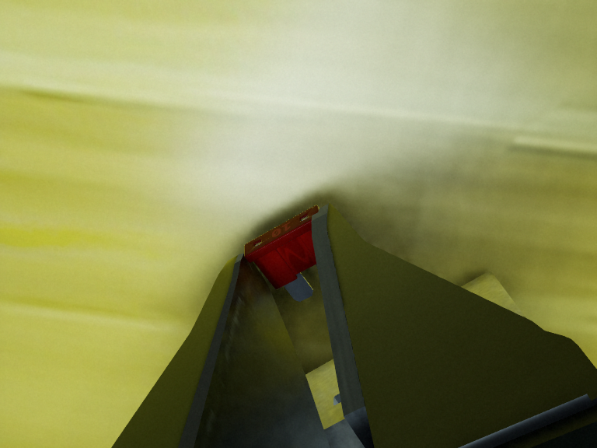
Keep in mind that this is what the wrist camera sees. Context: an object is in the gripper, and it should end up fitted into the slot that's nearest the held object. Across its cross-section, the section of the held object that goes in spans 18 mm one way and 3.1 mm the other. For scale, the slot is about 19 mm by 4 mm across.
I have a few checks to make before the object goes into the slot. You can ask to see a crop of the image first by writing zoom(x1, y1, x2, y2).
zoom(190, 130, 480, 420)
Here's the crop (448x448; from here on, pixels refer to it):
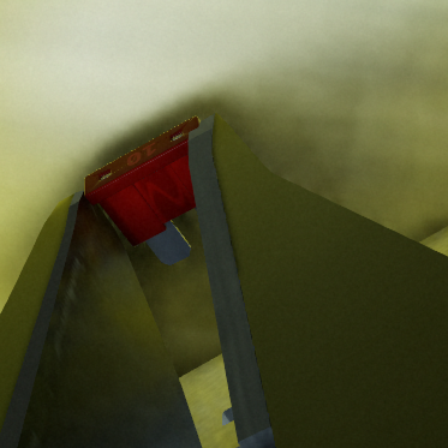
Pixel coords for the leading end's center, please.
[206, 246]
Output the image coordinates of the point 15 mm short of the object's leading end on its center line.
[156, 177]
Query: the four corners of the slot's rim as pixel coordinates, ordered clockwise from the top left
[222, 412], [326, 354], [329, 368], [221, 426]
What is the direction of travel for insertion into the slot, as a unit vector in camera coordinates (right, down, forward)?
[0.56, 0.81, 0.17]
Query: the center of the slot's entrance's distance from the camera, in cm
13.8 cm
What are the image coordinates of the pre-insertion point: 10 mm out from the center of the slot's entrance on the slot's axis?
[238, 339]
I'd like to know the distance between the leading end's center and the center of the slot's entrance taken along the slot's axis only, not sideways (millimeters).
23.3 mm
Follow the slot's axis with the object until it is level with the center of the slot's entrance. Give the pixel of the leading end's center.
[287, 362]
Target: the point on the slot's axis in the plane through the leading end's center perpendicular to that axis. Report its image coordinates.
[189, 270]
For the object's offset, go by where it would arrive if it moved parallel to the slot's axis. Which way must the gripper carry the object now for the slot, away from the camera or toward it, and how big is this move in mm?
Toward the camera, 5.2 mm.
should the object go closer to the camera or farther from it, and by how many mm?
closer to the camera, 5.2 mm
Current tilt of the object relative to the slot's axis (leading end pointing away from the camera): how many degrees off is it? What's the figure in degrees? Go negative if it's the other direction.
+18
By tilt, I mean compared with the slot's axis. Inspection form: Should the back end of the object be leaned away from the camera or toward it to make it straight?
The back end should be leaned 18° away from the camera.
